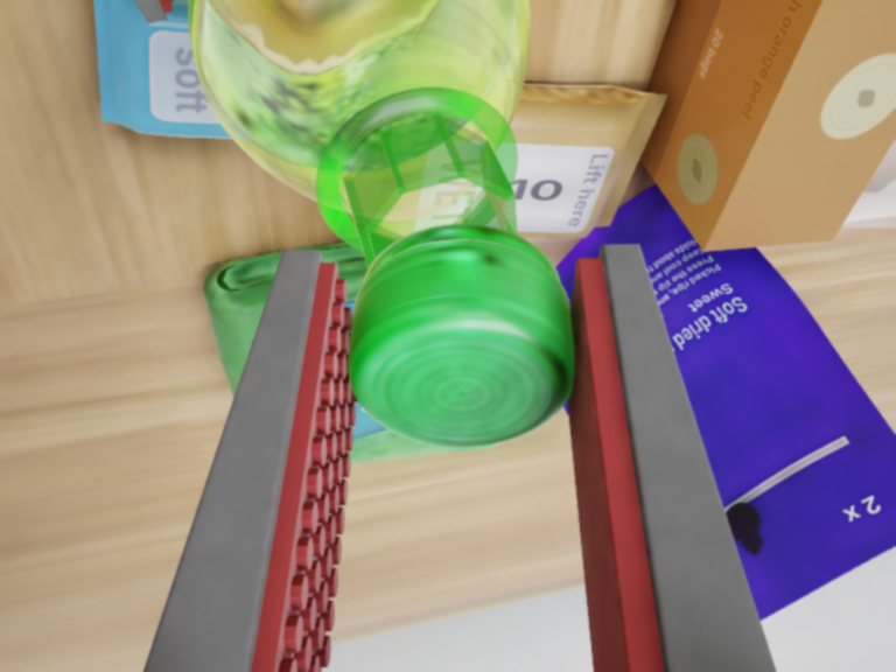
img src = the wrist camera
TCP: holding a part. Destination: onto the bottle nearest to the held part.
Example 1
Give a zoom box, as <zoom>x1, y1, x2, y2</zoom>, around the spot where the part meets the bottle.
<zoom>300, 70, 670, 440</zoom>
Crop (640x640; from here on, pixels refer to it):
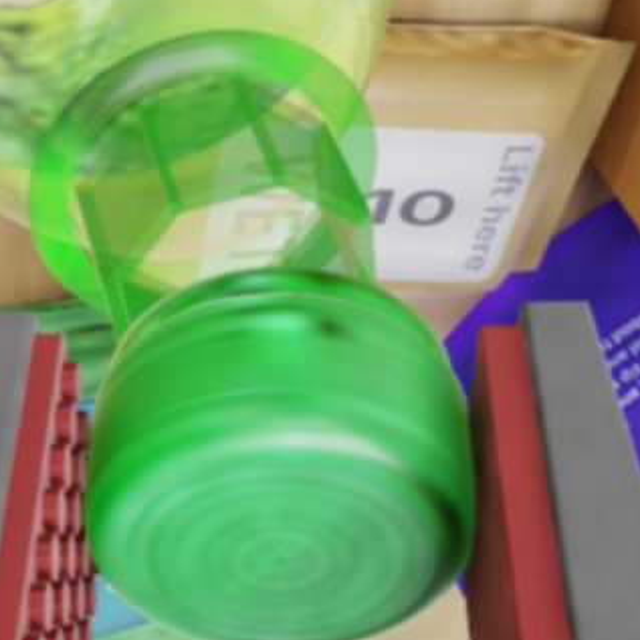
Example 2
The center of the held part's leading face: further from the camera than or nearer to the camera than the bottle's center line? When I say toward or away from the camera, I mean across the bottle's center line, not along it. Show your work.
Leading end at (280, 391), bottle at (245, 292)
Gap along the axis ≈ 9.0 mm
Pushed straight on, it lands at (252, 319)
Its miss has a component of 27.4 px further from the camera
Scale that way ≈ 8.44 px/mm
Offset = 27.4 / 8.44 = 3.2 mm
Final answer: Further
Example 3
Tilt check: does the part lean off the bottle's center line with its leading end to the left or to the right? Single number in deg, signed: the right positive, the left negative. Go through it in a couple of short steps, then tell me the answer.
Leading end at (280, 391)
10 mm back along its center line: (280, 486)
If it were straight, that would be at (314, 482)
The difference has a component of 33.8 px to the left
At about 12.95 px/mm, that's 33.8 / 12.95 = 2.6 mm
Its back end leans asin(2.6 / 10) = 15° that way, so its leading end points to the right
Final answer: 15
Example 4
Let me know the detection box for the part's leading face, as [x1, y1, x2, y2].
[109, 263, 452, 498]
